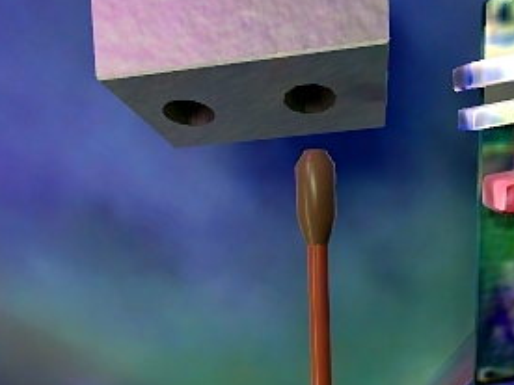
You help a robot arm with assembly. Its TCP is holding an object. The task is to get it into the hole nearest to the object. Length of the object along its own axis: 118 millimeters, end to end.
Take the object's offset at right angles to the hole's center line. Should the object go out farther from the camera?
Yes

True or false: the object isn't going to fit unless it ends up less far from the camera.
False

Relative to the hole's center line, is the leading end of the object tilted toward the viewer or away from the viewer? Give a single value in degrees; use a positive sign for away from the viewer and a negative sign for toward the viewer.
-11.7

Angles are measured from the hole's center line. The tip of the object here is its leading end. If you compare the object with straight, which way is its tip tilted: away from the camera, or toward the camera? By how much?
Toward the camera, 11.7 degrees
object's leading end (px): (314, 151)
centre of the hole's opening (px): (309, 99)
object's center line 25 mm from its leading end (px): (318, 266)
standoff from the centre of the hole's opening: 12 mm
